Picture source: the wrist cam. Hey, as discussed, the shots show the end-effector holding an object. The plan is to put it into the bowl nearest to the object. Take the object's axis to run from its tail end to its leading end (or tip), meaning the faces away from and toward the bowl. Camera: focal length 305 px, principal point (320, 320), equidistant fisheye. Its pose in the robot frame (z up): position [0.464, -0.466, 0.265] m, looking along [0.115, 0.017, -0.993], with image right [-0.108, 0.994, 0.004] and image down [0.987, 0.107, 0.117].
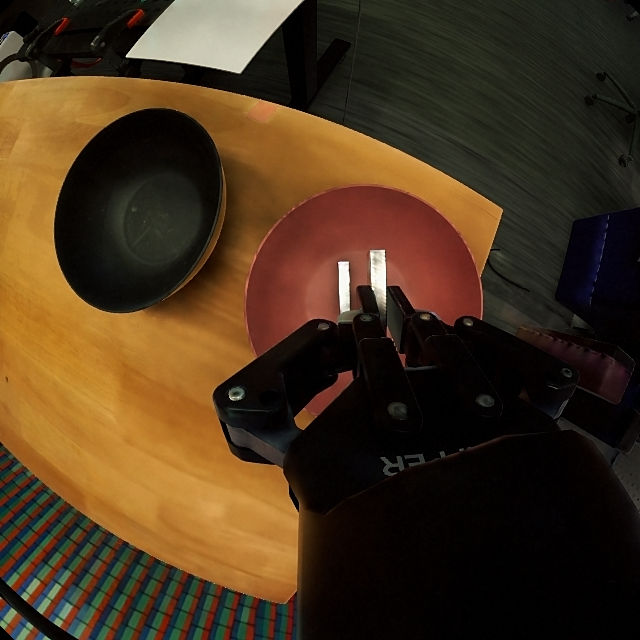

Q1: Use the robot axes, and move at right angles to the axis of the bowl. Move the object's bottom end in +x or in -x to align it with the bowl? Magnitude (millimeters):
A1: +x, 6 mm

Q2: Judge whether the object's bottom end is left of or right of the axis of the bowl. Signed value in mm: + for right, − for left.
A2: -2

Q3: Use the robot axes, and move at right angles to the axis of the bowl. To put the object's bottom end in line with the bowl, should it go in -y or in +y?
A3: +y

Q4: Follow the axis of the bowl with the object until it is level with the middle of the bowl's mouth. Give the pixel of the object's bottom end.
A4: (368, 298)

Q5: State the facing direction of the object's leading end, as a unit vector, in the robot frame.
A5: [0.01, 0.01, -1.00]

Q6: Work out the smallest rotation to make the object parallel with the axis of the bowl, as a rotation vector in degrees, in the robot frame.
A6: [-1, 0, 0]

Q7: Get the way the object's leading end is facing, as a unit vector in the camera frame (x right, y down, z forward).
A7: [0.01, -0.11, 0.99]

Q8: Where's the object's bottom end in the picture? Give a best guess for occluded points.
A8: (375, 300)

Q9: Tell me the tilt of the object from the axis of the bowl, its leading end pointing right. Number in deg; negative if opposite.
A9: 1

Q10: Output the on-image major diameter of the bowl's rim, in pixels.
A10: 237 px

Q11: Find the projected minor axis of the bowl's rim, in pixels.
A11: 233 px

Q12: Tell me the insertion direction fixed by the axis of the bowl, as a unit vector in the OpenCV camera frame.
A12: [0.00, -0.12, 0.99]

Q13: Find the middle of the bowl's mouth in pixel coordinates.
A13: (371, 308)

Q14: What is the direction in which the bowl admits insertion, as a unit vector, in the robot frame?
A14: [0.00, 0.00, -1.00]

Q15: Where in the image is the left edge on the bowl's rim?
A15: (246, 308)

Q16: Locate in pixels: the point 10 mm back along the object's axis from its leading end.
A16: (378, 301)

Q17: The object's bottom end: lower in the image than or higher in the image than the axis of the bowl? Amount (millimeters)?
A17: higher, 6 mm

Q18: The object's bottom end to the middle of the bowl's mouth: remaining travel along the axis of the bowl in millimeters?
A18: Can't tell exactly from nearly end-on: probably 9 to 30 mm. A side view would settle it.
